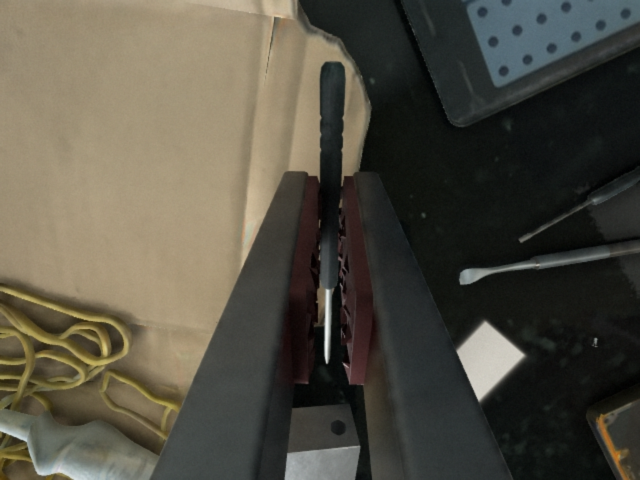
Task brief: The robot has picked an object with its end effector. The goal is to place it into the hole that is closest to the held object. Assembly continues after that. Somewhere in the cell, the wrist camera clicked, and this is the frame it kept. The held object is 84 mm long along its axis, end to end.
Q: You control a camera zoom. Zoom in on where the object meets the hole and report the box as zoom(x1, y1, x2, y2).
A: zoom(180, 260, 400, 480)
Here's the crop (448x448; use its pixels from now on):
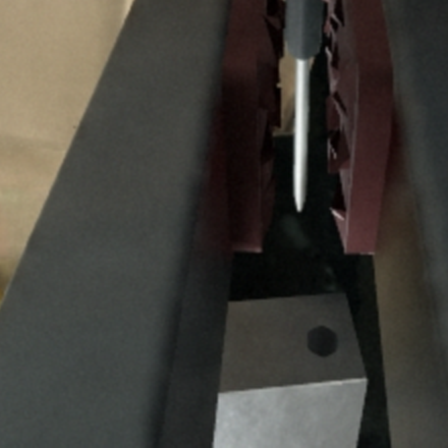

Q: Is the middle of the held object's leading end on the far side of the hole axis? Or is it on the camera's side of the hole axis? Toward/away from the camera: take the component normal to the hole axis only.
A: far side

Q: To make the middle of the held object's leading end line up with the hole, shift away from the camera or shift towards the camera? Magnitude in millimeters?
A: towards, 4 mm

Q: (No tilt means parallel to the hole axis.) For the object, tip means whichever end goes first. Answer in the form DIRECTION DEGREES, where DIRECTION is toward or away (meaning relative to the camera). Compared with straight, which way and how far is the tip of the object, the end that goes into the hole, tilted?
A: away 9

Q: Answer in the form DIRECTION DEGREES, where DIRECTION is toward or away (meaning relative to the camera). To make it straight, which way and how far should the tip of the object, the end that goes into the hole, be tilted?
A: toward 9

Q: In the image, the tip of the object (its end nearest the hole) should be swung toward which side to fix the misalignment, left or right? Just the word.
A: left

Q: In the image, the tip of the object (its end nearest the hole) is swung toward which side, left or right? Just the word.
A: right
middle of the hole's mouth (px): (322, 341)
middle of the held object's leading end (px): (299, 208)
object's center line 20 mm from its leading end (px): (301, 117)
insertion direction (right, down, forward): [-0.06, 0.91, 0.41]
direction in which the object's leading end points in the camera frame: [0.00, 0.84, 0.54]
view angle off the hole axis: 36°
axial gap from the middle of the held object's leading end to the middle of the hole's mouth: 25 mm
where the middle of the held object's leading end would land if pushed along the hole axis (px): (290, 316)
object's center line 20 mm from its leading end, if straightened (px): (308, 104)
